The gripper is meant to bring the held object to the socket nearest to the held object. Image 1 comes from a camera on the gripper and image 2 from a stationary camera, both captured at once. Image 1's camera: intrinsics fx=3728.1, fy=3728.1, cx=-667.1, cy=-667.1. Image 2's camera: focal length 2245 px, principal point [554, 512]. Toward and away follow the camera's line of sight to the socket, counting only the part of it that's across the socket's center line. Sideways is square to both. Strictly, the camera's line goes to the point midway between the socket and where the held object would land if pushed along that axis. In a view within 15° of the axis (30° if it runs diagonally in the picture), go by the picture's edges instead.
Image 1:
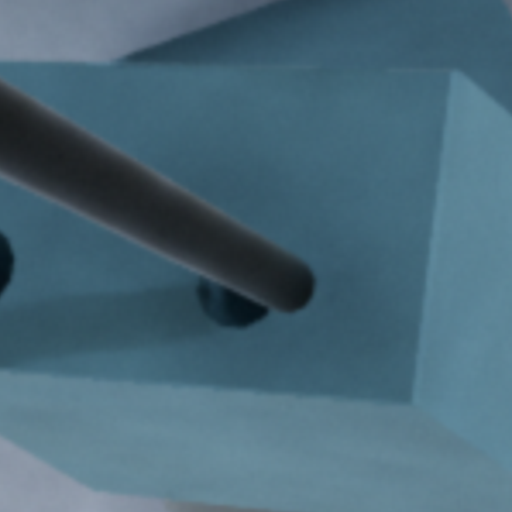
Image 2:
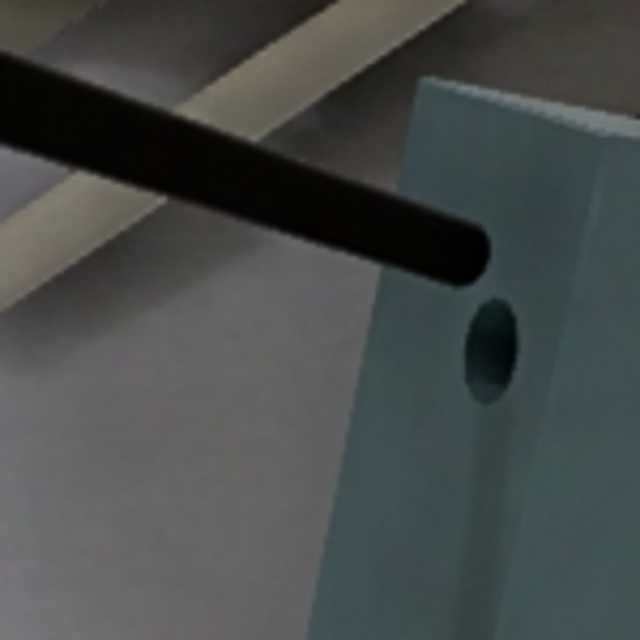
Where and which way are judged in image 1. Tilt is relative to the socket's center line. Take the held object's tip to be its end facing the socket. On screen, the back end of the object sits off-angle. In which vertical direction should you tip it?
Up
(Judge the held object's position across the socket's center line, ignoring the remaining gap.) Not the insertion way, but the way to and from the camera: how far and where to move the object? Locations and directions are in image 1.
6 mm farther from the camera
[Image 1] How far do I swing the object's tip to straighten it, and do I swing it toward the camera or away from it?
11°, toward the camera
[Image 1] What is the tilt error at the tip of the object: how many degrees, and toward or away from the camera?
11° away from the camera
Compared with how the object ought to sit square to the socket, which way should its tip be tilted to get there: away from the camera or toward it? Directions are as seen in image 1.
Toward it
